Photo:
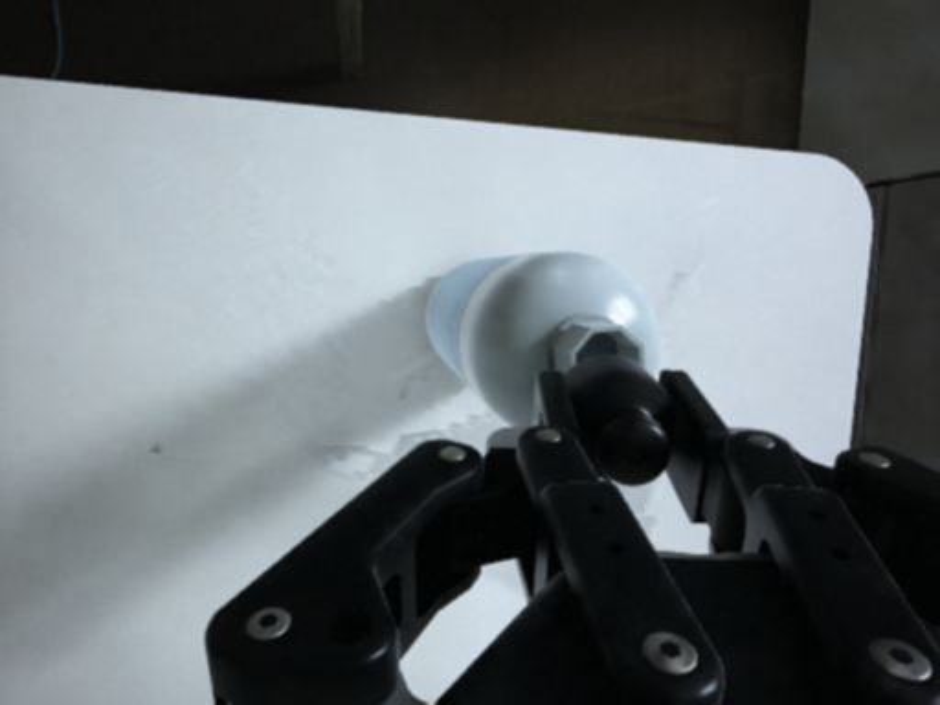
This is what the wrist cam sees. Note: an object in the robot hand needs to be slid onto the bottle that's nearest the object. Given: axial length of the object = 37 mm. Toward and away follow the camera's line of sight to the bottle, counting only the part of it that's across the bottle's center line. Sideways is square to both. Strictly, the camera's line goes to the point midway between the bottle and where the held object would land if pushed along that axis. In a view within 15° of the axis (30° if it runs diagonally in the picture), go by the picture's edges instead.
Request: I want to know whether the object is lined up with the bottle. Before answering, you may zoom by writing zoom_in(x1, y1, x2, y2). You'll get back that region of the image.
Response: zoom_in(500, 260, 760, 520)
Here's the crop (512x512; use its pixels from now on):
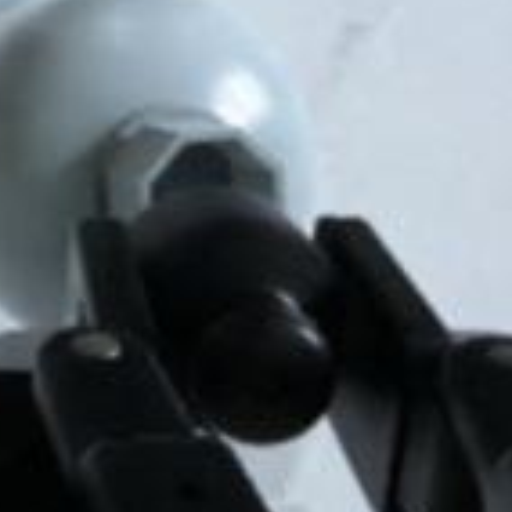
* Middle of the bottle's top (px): [213, 205]
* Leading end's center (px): [207, 282]
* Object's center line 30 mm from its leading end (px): [255, 364]
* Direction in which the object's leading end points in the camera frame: [0.02, -0.23, 0.97]
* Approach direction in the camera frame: [-0.16, -0.12, 0.98]
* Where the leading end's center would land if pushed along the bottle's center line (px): [189, 272]
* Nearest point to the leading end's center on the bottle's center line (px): [233, 212]
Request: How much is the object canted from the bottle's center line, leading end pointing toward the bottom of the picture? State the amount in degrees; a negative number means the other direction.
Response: -10
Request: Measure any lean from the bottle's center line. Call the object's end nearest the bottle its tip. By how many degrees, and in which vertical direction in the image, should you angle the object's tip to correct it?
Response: 10° down
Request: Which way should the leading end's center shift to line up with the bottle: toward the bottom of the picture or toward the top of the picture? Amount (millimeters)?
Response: Up, 9.9 mm
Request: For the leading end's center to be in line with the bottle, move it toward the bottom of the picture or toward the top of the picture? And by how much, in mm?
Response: Up, 9.9 mm
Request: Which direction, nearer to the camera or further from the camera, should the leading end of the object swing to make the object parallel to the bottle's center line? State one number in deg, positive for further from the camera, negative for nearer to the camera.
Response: -7
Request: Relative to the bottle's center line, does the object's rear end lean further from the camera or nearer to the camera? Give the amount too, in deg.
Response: Nearer, 7°
